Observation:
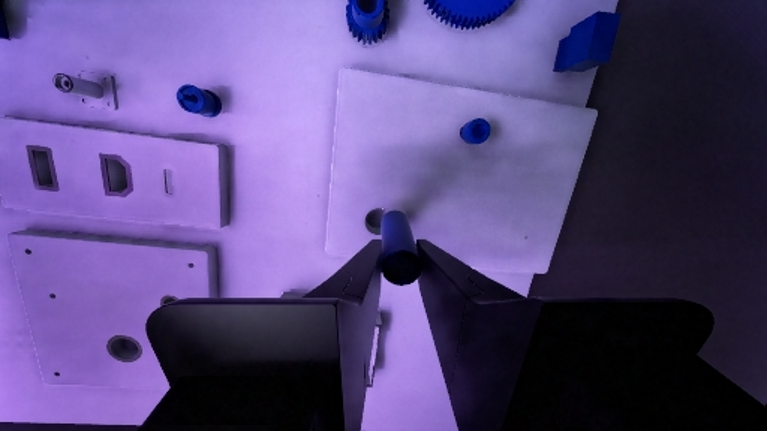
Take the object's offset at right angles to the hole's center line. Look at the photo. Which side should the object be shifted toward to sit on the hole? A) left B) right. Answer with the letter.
A

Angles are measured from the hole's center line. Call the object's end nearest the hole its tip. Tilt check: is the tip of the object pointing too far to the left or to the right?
right

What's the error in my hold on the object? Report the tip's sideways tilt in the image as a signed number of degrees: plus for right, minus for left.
4°

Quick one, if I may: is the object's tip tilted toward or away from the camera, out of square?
Toward
